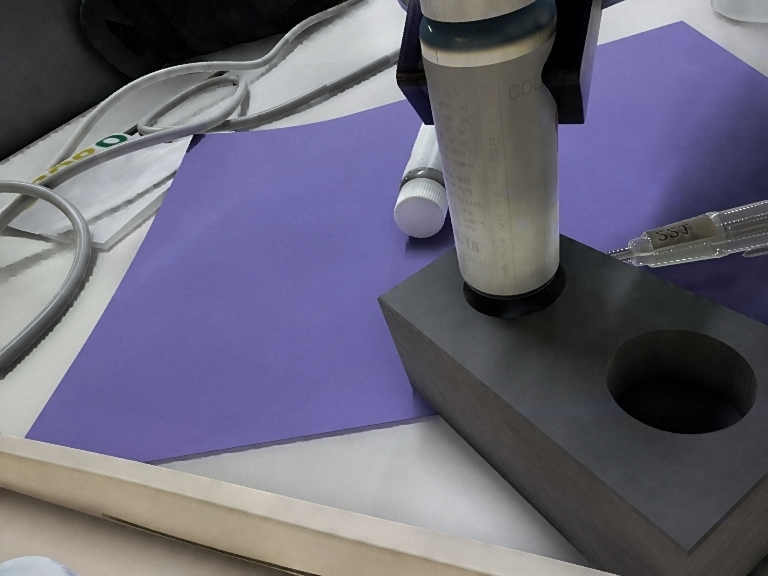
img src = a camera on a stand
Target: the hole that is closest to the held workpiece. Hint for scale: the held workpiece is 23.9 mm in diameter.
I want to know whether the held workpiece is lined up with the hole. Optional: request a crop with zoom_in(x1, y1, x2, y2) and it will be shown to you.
zoom_in(250, 0, 680, 430)
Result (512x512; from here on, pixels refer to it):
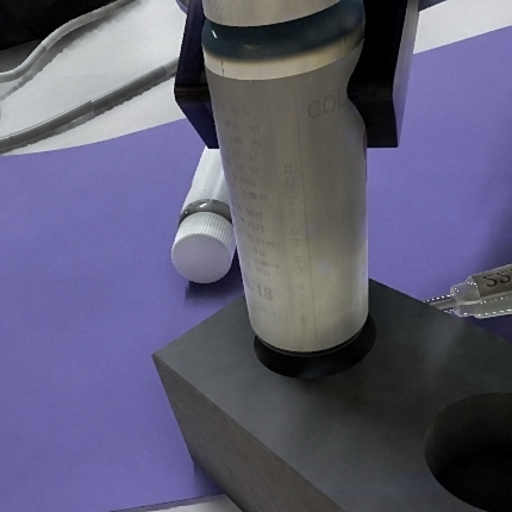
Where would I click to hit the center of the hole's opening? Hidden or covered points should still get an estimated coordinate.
(313, 336)
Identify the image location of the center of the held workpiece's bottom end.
(308, 319)
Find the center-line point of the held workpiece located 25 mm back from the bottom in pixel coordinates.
(299, 221)
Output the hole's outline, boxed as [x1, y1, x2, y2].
[253, 298, 376, 378]
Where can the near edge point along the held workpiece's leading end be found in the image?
(315, 360)
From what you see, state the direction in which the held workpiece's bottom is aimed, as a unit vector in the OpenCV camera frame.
[0.22, 0.70, 0.68]
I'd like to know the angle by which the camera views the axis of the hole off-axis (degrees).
49.9
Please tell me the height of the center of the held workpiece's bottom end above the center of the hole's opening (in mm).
4.9
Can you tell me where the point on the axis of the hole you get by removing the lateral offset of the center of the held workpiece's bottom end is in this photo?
(310, 318)
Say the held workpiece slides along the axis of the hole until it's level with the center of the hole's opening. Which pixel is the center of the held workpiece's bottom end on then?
(311, 337)
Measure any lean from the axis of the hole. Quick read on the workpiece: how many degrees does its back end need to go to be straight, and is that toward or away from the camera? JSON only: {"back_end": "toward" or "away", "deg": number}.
{"back_end": "away", "deg": 5.0}
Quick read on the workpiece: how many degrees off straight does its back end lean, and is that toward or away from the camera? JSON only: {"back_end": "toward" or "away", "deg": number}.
{"back_end": "toward", "deg": 5.0}
